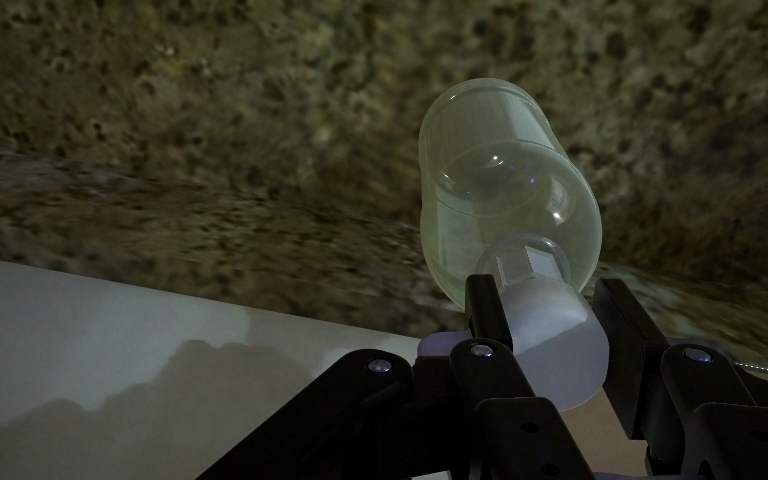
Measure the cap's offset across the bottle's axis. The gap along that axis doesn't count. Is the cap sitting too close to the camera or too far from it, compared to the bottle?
Too close
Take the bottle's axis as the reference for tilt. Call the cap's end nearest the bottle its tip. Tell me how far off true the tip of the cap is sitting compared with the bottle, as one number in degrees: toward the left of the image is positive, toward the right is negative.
2.3°
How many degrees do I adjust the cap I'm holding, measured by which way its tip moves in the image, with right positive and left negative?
2.3°
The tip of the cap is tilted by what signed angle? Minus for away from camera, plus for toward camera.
-9.3°
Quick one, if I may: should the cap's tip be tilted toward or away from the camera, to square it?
Toward
